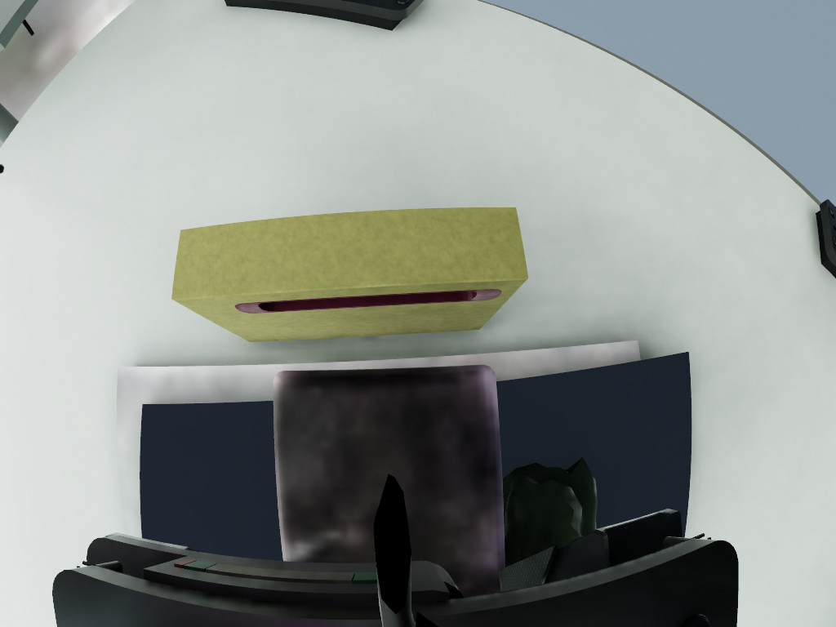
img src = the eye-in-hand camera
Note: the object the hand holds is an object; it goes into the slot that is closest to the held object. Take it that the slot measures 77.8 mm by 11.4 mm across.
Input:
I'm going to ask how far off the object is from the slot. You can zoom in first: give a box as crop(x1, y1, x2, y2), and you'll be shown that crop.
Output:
crop(50, 187, 490, 627)
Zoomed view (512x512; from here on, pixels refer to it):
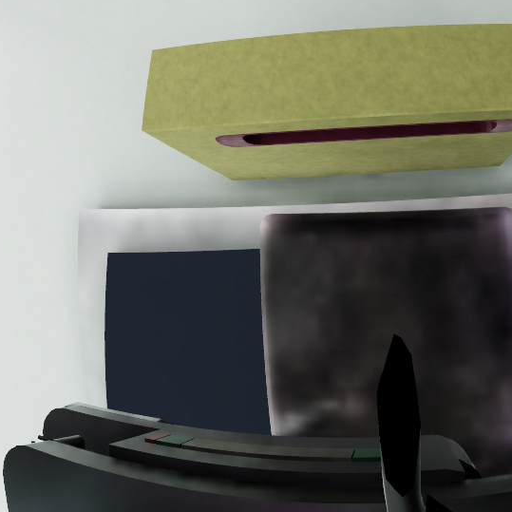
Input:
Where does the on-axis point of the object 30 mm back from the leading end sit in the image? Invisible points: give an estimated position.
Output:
[393, 315]
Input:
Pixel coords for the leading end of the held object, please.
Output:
[388, 211]
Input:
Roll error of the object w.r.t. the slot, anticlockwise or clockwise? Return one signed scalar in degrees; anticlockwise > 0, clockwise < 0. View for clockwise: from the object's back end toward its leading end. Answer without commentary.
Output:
-2
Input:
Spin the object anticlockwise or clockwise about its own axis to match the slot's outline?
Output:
Anticlockwise
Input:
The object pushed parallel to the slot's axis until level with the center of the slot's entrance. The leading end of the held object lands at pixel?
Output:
[384, 132]
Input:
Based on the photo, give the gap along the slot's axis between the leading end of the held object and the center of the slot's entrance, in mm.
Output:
23.8 mm
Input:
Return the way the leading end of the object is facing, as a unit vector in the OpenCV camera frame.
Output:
[-0.05, -0.97, 0.25]
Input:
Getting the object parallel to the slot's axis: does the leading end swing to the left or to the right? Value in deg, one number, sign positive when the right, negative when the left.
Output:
-1
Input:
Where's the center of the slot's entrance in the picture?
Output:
[368, 133]
